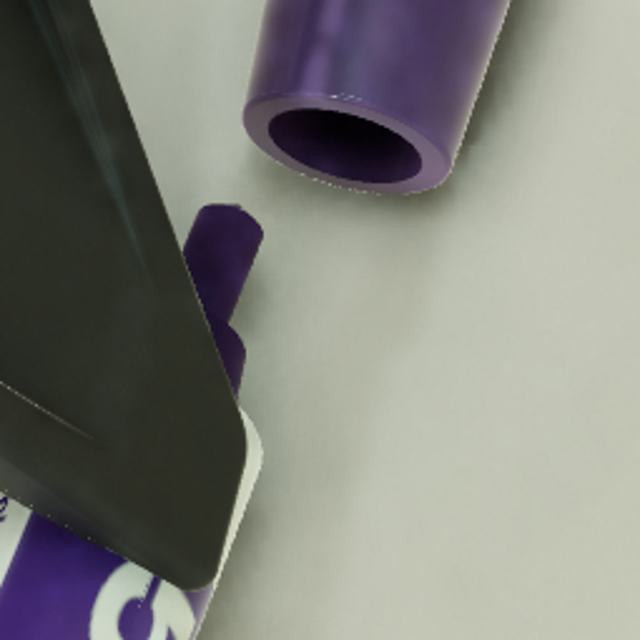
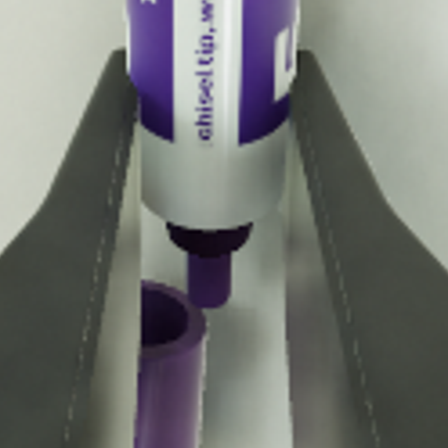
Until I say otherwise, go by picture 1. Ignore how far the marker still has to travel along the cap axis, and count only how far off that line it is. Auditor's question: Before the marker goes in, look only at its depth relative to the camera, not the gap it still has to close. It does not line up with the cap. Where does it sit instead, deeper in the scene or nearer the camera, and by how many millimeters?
Deeper in the scene, 4.7 mm

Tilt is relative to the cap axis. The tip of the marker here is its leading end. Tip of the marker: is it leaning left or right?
Right.

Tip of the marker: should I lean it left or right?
Left.

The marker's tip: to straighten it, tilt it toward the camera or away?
Toward, by 11°.

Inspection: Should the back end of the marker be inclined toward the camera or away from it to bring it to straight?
The back end should be inclined 11° away from the camera.

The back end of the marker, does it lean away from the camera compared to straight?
No

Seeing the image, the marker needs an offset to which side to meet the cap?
The right

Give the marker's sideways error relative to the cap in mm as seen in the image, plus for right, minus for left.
-6.1 mm
